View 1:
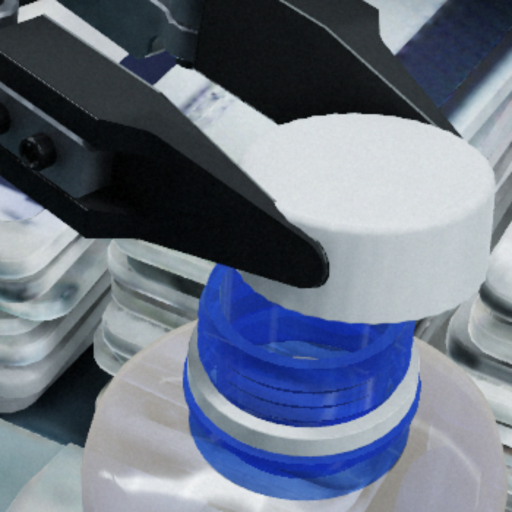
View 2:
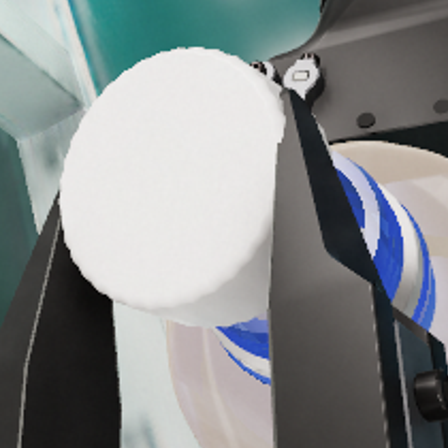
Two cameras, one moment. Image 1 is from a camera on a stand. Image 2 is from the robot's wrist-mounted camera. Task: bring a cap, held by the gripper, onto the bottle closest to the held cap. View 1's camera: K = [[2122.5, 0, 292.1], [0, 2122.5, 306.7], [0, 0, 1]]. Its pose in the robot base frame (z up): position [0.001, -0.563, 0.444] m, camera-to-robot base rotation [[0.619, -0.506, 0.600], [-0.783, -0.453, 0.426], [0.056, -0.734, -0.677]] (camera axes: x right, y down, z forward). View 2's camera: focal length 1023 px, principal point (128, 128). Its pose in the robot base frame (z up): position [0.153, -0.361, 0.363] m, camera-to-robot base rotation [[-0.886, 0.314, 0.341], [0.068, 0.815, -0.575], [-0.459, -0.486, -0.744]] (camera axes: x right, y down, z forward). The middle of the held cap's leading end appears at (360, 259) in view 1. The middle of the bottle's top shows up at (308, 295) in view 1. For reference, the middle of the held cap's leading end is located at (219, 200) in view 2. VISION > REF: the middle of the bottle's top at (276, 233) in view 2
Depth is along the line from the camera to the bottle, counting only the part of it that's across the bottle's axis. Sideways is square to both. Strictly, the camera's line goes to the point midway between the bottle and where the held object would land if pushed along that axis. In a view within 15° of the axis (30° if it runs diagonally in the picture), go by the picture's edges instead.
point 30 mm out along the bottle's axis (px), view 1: (321, 133)
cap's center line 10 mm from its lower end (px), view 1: (364, 198)
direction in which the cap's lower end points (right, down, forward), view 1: [-0.04, 0.86, 0.51]
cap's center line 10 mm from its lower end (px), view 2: (182, 182)
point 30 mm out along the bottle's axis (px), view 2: (190, 133)
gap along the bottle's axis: 5.9 mm
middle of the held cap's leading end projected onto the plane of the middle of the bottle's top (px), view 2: (235, 217)
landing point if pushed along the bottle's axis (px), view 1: (357, 289)
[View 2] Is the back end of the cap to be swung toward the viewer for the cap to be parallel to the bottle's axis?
no
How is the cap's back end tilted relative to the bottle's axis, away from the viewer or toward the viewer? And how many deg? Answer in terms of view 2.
3.1° toward
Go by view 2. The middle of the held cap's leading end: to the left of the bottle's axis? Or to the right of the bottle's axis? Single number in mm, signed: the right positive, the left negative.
-3.0
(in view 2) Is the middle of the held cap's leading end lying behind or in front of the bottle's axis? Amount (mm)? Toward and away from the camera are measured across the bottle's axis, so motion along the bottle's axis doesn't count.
6.8 mm behind
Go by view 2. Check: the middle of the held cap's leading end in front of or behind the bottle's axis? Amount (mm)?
6.8 mm behind
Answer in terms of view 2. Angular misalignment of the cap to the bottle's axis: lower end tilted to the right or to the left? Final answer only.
right
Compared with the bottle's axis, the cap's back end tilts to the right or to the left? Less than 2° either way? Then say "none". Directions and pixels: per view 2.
left
